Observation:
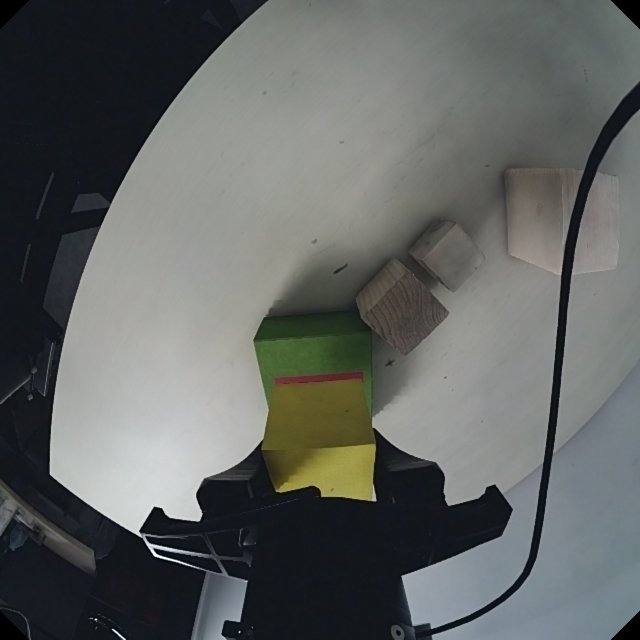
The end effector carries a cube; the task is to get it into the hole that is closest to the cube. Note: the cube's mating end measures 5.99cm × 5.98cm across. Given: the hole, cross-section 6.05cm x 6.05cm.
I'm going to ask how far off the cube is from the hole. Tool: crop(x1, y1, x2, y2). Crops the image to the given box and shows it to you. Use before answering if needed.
crop(250, 220, 500, 470)
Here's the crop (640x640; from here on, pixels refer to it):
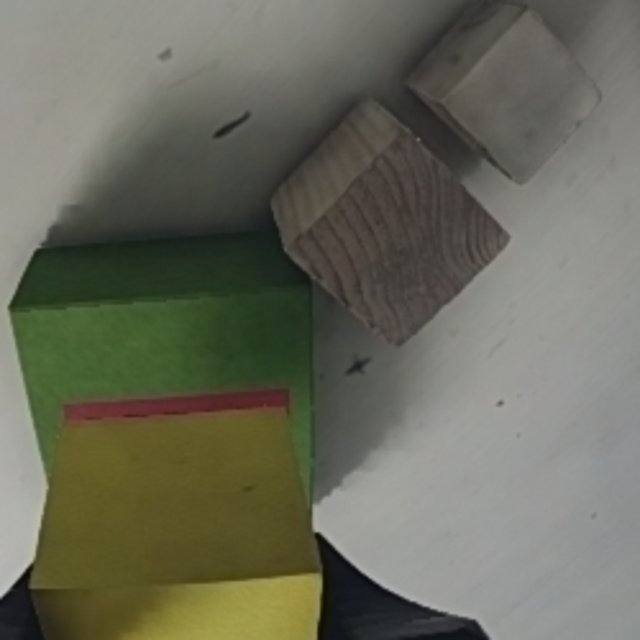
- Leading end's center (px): (180, 498)
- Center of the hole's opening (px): (184, 485)
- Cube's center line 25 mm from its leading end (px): (181, 561)
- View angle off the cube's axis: 41°
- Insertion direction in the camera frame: [0.01, -0.39, 0.92]
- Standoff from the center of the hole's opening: 35.4 mm
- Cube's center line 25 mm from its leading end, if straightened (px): (179, 560)
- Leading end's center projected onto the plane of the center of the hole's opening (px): (180, 427)
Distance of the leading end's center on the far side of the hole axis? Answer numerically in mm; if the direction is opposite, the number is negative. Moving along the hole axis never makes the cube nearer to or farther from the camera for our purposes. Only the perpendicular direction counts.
-24.5
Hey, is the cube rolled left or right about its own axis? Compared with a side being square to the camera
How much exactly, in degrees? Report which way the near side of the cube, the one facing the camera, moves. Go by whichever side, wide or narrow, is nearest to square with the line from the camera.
3° left
